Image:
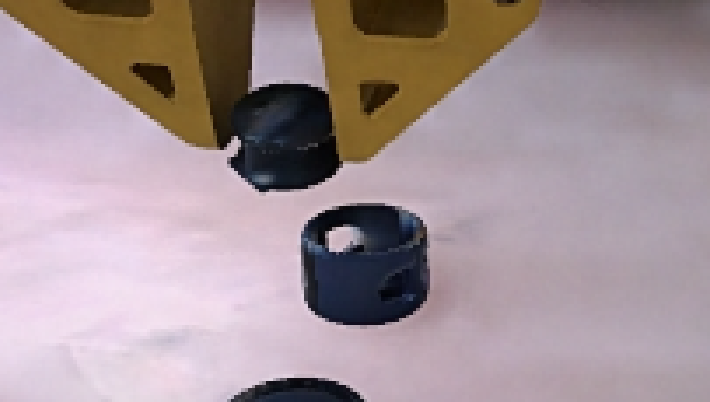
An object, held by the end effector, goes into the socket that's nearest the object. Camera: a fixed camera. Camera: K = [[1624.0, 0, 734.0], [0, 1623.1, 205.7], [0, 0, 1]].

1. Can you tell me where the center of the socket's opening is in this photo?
(364, 229)

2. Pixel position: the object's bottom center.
(290, 160)

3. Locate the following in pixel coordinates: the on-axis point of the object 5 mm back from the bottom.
(286, 128)

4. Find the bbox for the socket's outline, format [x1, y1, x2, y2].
[311, 206, 416, 253]

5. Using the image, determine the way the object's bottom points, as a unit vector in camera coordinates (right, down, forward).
[-0.07, 0.78, 0.62]

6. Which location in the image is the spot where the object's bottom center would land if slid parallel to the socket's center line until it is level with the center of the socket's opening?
(295, 238)

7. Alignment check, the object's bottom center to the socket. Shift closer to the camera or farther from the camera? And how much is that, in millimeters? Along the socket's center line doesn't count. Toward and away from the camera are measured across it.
farther, 2 mm

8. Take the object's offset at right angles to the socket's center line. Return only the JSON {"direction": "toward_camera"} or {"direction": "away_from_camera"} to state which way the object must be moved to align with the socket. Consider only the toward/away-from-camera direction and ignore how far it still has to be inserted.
{"direction": "away_from_camera"}

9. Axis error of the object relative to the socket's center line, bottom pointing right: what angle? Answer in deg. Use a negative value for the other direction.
2.5

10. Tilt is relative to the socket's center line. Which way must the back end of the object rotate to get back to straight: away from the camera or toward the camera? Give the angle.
Away from the camera, 11.3°

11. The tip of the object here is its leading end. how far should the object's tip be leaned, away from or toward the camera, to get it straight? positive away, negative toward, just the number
-11.3°
